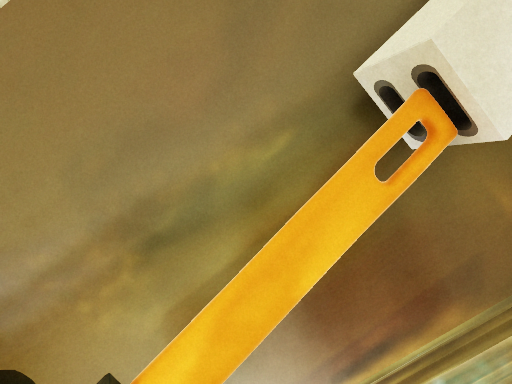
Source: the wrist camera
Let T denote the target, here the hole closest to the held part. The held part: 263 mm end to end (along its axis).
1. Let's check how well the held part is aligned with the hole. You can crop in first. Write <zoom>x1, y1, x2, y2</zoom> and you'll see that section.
<zoom>250, 20, 480, 250</zoom>
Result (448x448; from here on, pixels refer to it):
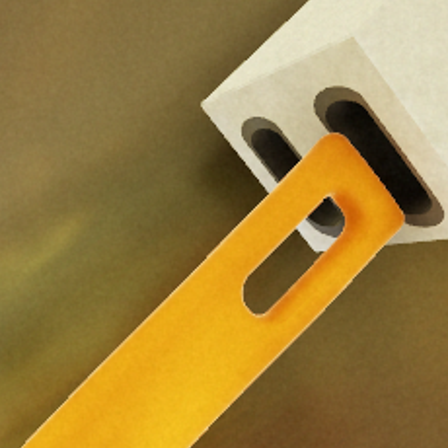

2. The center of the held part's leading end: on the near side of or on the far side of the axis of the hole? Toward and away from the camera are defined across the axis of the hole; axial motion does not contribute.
far side

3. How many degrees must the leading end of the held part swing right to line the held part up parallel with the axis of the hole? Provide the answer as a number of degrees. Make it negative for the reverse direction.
1

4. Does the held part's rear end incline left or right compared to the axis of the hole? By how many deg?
1° right

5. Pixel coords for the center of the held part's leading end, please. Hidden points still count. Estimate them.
(369,174)

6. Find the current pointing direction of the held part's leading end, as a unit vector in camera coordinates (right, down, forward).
[0.70, -0.69, 0.19]

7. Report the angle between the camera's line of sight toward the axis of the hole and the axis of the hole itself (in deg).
57

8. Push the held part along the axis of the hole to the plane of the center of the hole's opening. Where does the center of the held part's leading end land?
(373,170)

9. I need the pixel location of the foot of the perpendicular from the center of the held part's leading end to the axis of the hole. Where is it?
(373,163)

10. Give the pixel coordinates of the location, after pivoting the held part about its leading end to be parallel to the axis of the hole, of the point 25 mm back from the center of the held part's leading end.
(274,272)
